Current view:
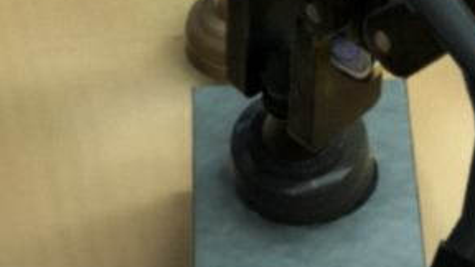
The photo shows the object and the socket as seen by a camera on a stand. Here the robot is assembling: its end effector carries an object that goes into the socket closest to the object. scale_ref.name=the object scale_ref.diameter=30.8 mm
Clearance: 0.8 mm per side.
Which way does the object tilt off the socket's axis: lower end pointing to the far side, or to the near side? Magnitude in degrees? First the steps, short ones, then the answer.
If it were straight, the object would be seen about 48° from end-on
It's seen about 34° from end-on
Its back end leans 48 - 34 = 14° to the near side, so its lower end points to the far side
Answer: 14° to the far side

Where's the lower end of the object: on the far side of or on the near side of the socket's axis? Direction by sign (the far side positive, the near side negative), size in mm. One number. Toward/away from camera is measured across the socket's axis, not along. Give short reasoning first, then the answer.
Lower end at (301, 165), socket at (303, 174)
Gap along the axis ≈ 4.0 mm
Pushed straight in, it lands at (302, 179)
Its miss has a component of 5.1 px to the near side
Scale that way ≈ 3.11 px/mm
Offset = 5.1 / 3.11 = 1.6 mm
Answer: -1.6

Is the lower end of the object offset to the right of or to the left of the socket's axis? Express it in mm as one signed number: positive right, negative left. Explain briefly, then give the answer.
Lower end at (301, 165), socket at (303, 174)
Gap along the axis ≈ 4.0 mm
Pushed straight in, it lands at (302, 179)
Its miss has a component of 1.5 px left
Scale that way ≈ 4.61 px/mm
Offset = 1.5 / 4.61 = 0.3 mm
Answer: -0.3

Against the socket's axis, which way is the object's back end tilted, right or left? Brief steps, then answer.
Lower end at (301, 165)
30 mm back along its center line: (291, 84)
If it were straight, that would be at (299, 59)
The difference has a component of 8.7 px left
At about 4.83 px/mm, that's 8.7 / 4.83 = 1.8 mm
Its back end leans asin(1.8 / 30) = 3° that way, so its lower end points right
Answer: Left
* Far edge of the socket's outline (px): (302, 124)
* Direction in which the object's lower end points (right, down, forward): [0.08, 0.59, 0.80]
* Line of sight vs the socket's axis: 48°
